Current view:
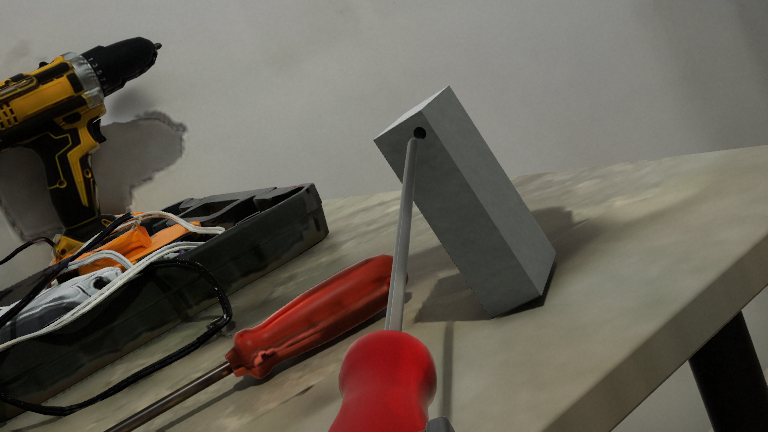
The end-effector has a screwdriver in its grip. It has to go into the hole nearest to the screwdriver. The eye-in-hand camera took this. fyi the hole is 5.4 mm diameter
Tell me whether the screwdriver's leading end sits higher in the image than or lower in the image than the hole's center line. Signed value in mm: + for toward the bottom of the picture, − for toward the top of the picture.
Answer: 0.0
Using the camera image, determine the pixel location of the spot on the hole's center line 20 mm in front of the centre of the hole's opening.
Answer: (405, 146)
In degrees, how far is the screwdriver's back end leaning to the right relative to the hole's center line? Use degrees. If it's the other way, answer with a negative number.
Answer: 14
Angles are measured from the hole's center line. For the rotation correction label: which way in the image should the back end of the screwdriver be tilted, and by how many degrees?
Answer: Left, 14°
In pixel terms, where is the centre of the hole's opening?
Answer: (419, 133)
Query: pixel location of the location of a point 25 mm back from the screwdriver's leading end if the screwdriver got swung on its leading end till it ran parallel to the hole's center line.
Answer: (394, 157)
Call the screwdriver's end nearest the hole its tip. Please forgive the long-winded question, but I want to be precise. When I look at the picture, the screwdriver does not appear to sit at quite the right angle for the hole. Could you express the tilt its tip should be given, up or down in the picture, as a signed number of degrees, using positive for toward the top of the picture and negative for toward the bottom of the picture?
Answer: -2°
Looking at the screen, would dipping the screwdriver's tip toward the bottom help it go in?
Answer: Yes
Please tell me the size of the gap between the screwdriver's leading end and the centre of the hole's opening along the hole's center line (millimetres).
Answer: 9.4
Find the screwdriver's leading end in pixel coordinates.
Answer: (413, 139)
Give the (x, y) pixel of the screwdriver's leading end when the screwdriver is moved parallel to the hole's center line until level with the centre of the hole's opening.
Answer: (419, 133)
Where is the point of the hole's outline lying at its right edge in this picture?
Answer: (426, 133)
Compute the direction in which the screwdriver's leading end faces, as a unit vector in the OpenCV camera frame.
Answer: [0.06, -0.38, 0.92]
